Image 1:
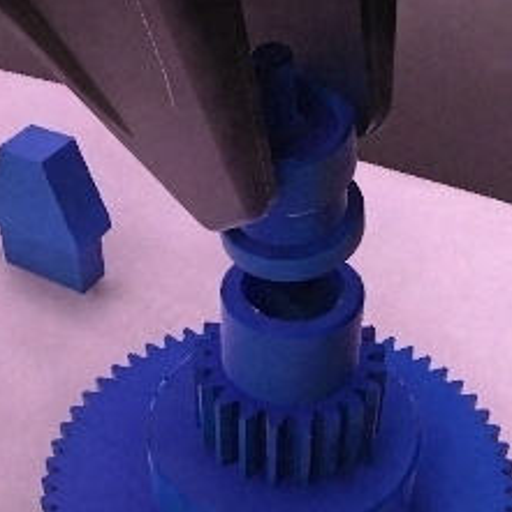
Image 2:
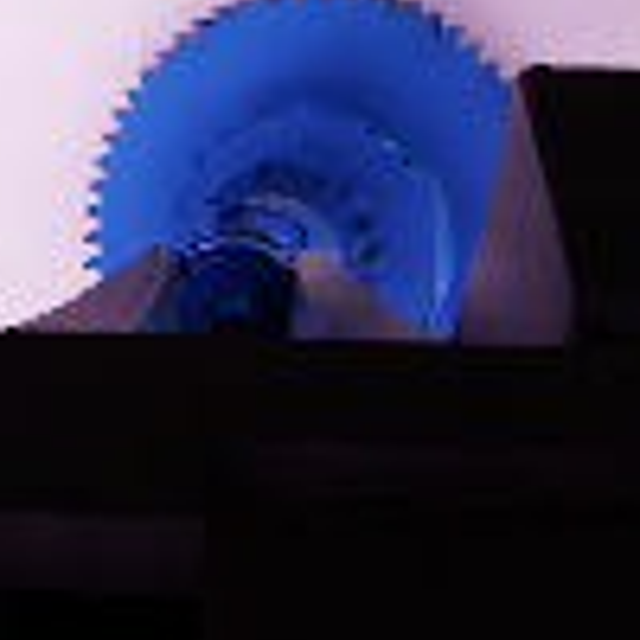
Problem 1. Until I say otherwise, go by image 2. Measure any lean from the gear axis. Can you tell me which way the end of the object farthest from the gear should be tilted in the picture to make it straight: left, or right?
Left
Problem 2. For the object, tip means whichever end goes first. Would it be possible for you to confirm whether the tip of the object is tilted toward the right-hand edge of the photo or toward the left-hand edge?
It is tilted toward the left-hand edge.
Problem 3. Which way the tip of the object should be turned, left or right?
It should be turned to the right.
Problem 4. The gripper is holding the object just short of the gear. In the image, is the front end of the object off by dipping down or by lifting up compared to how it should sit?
down
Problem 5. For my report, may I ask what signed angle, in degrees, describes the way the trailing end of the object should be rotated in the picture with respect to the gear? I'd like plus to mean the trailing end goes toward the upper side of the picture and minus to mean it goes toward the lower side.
-4°
